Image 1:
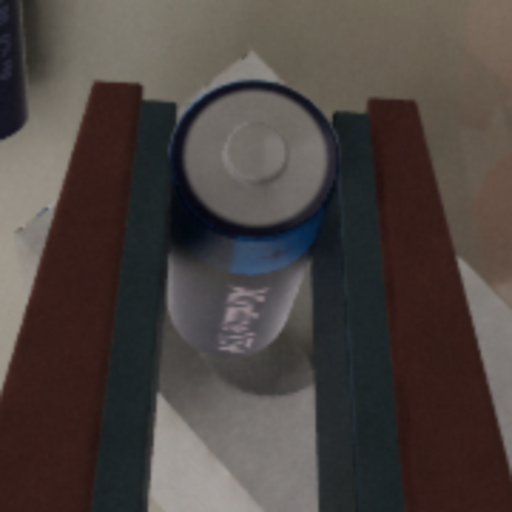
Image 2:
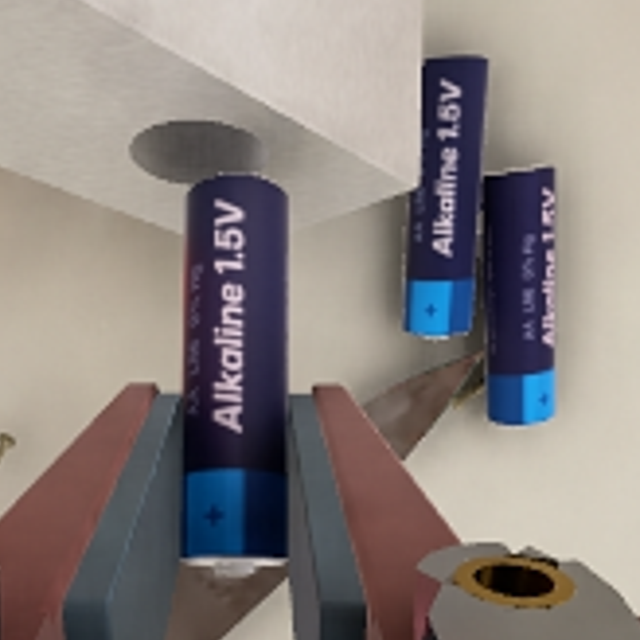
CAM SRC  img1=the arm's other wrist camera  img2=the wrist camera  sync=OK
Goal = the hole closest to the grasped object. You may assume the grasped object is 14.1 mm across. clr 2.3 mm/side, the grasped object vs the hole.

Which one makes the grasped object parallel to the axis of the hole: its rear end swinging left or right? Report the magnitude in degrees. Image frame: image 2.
left, 1°
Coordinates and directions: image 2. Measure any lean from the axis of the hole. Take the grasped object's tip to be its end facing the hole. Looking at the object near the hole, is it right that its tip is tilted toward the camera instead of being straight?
No
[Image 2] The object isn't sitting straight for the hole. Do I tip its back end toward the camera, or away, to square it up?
Away
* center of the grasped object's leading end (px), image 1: (228, 297)
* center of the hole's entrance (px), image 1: (269, 317)
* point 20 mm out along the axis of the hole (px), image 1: (287, 258)
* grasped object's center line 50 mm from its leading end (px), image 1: (256, 151)
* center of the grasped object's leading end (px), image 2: (236, 199)
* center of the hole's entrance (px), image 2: (199, 155)
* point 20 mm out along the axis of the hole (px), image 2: (195, 304)
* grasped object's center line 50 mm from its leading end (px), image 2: (234, 571)
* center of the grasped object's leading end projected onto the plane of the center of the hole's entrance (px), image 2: (237, 157)
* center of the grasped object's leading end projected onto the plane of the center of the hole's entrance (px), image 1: (225, 313)
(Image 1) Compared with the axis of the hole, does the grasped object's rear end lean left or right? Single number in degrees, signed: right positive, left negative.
0
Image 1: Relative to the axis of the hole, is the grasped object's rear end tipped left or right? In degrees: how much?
0°
